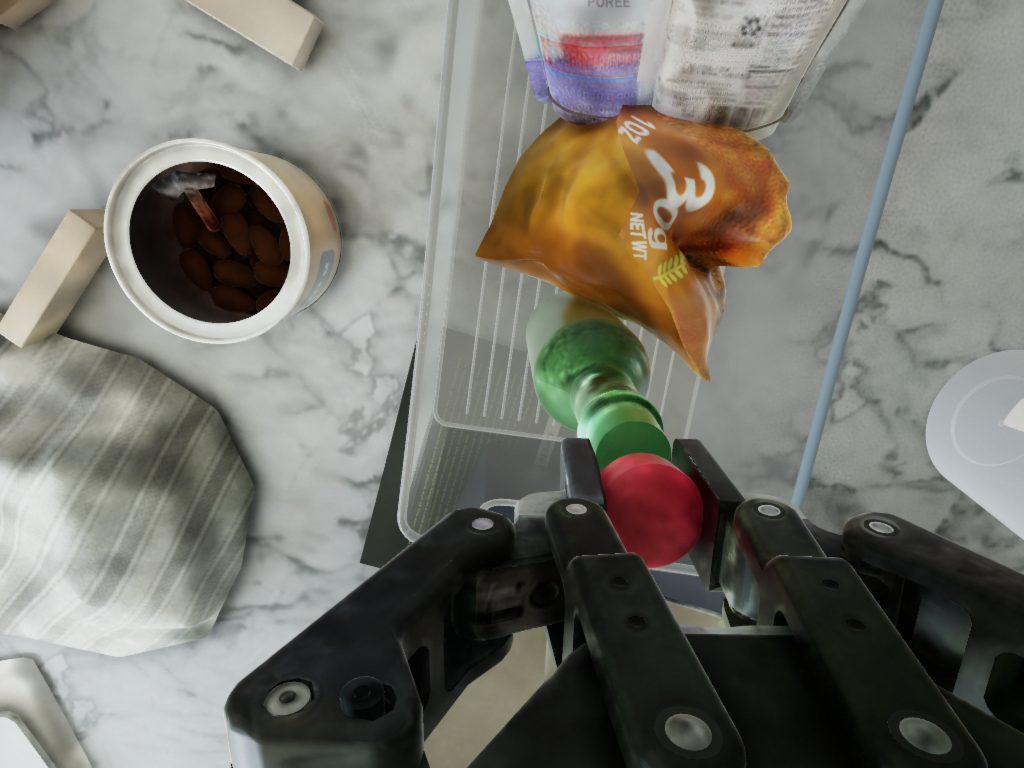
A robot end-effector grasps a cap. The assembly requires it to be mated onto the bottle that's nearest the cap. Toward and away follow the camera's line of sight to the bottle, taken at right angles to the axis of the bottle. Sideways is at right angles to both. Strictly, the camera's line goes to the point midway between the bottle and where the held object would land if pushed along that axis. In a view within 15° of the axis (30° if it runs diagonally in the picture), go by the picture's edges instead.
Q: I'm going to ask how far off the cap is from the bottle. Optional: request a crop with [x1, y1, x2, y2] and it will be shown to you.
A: [550, 370, 750, 570]
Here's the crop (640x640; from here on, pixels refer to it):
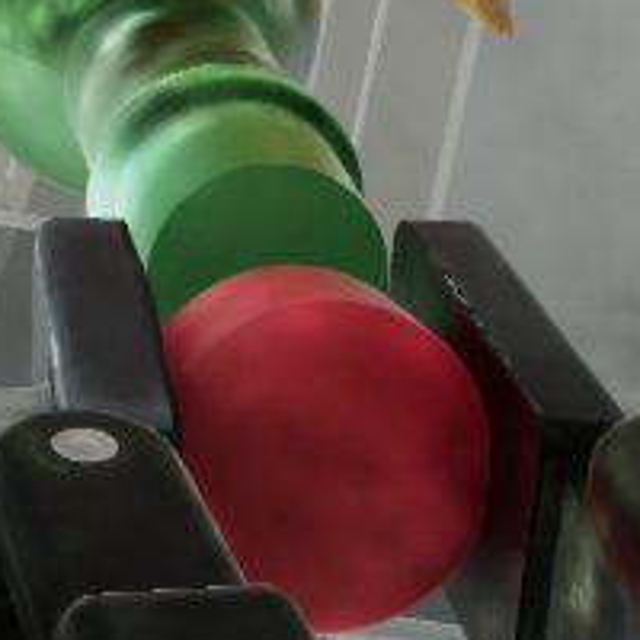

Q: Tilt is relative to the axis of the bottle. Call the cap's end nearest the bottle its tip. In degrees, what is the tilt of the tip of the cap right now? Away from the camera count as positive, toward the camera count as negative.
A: +8°

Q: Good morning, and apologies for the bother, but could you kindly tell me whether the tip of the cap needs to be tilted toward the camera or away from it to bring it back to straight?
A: Toward

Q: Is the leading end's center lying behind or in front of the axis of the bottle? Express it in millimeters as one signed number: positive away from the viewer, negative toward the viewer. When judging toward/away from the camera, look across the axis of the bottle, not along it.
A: 0.7

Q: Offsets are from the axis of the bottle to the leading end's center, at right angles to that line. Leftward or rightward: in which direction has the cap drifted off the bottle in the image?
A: Leftward

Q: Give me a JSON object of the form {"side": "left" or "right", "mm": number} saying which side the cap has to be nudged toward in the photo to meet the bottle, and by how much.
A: {"side": "right", "mm": 3.5}

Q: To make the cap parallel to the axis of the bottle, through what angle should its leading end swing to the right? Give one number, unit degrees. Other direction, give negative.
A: 5

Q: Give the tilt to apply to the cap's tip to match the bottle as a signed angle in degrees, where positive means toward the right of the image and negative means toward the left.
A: +5°
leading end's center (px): (285, 419)
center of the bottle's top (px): (266, 280)
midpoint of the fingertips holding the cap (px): (247, 325)
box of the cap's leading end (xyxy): [127, 264, 441, 572]
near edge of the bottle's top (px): (215, 176)
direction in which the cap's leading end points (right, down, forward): [-0.03, -0.10, 0.99]
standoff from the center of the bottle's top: 22.2 mm
